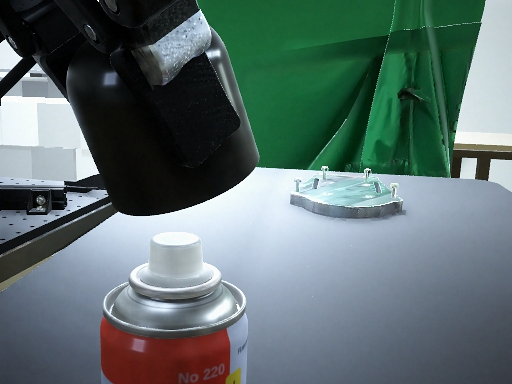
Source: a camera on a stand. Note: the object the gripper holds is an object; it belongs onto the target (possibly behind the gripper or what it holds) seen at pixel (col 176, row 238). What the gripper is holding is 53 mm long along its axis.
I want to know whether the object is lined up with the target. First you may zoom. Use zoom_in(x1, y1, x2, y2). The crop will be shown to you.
zoom_in(70, 70, 330, 330)
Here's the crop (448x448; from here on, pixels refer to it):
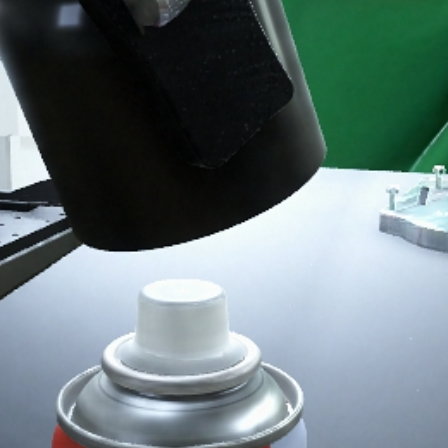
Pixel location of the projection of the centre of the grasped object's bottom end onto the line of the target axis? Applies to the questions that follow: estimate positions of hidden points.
(183, 184)
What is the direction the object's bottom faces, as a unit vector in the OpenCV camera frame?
[0.27, 0.87, 0.41]
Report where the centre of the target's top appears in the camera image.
(182, 289)
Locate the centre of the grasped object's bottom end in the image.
(199, 183)
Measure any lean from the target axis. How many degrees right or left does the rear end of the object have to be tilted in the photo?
19° right.
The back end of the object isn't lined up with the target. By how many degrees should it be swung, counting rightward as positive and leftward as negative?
+19°
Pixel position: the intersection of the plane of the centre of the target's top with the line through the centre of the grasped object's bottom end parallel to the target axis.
(198, 289)
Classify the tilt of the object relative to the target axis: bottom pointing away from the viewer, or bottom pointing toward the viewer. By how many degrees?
11° away
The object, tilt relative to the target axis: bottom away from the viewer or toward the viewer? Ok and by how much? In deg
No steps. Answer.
11° away
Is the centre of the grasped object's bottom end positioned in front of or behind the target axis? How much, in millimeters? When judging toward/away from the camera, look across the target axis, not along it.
0.3 mm behind
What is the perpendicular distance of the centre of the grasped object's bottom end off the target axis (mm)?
3.2
